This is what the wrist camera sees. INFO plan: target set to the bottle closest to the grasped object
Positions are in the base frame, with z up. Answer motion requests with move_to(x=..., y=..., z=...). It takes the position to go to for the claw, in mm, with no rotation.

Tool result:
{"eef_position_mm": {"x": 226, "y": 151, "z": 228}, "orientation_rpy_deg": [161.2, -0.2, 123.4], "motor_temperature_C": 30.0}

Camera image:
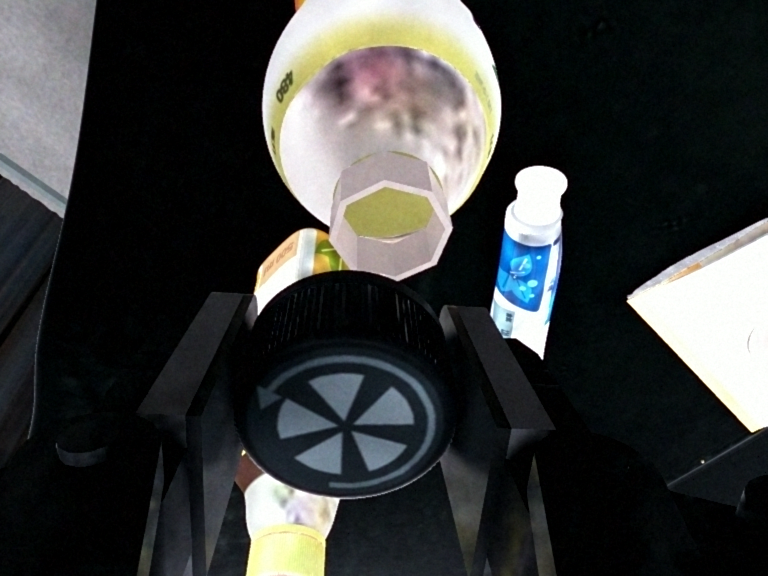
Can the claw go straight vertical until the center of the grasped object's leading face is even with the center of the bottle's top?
move_to(x=226, y=151, z=193)
